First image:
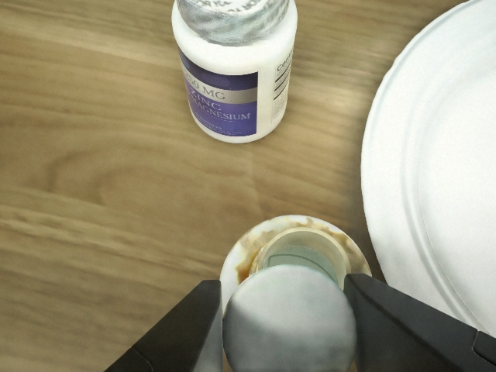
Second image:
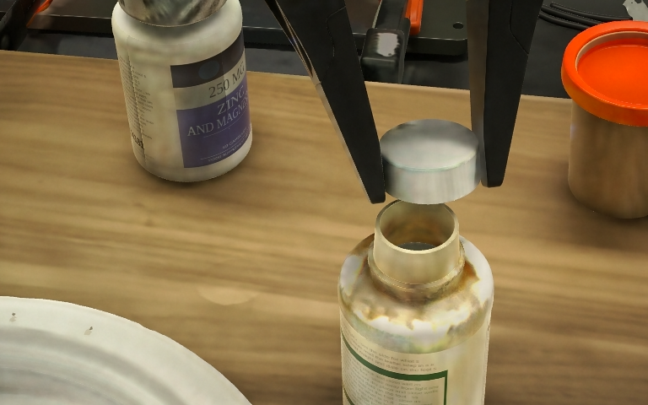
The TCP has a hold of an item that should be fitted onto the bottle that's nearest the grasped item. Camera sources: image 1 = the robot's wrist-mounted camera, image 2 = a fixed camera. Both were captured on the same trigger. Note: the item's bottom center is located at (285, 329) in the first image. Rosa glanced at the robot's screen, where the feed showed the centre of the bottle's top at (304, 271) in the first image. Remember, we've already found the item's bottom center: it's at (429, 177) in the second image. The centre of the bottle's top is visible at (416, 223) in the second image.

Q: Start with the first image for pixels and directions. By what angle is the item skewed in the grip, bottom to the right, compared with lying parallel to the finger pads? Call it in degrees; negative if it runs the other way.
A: 0.9
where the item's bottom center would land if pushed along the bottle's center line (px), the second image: (429, 187)
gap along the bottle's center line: 0.37 cm
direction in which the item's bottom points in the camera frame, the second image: [0.07, 0.83, 0.55]
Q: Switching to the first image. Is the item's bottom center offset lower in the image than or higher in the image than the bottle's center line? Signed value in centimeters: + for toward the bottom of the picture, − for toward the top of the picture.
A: 1.35
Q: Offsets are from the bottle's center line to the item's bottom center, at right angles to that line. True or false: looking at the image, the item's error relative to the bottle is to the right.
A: False
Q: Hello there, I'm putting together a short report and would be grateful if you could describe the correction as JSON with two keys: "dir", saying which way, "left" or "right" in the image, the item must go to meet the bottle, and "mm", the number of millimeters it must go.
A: {"dir": "right", "mm": 5.0}
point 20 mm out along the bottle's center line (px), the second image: (418, 165)
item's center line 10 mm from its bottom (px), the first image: (289, 332)
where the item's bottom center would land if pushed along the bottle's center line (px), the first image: (284, 331)
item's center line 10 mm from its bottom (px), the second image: (428, 145)
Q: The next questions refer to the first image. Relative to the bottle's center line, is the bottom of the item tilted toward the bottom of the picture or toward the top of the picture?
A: up
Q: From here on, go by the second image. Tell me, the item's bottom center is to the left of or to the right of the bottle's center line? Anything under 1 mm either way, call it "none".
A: right
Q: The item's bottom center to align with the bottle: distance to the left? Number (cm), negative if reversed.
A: 0.29
